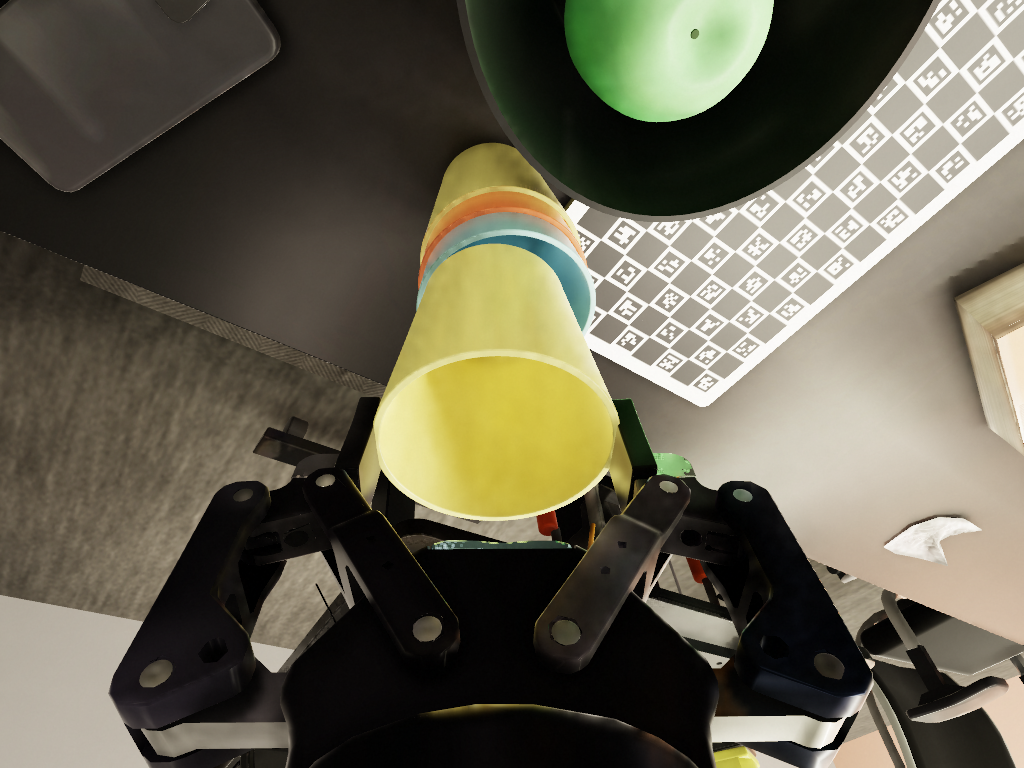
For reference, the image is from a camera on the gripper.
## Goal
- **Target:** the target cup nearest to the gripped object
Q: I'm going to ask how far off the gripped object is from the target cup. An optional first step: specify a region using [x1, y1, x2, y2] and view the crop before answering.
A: [350, 130, 770, 550]
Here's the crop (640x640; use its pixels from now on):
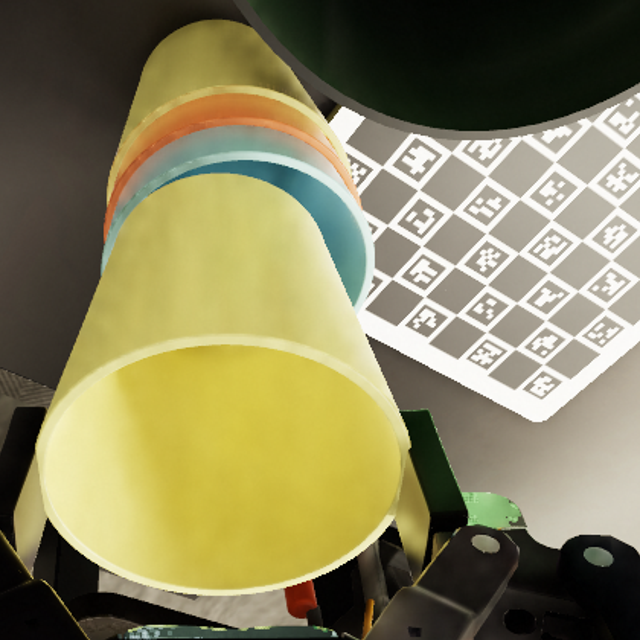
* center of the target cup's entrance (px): (239, 276)
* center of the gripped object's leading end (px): (219, 265)
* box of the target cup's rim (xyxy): [110, 159, 365, 373]
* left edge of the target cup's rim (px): (111, 292)
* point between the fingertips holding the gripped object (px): (224, 422)
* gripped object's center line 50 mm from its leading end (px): (222, 386)
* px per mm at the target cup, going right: 3.5
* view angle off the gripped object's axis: 33.7 deg
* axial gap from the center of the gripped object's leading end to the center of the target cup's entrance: 6.6 mm
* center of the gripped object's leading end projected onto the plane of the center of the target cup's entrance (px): (218, 252)

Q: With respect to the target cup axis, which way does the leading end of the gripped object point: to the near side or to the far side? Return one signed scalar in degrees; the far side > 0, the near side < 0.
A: +1.1

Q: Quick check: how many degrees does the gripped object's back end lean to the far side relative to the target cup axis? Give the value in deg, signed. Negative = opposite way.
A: -1.1

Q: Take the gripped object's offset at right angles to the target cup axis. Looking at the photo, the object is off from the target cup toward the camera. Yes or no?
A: Yes

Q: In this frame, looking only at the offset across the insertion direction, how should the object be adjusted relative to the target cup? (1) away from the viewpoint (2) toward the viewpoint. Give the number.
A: 1

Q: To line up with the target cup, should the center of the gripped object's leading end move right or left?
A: right

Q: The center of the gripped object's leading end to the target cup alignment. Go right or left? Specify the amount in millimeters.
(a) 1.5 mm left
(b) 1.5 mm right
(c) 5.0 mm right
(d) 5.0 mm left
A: c

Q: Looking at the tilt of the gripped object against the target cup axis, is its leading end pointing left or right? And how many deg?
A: right, 3.0 deg

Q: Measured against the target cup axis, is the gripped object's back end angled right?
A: no
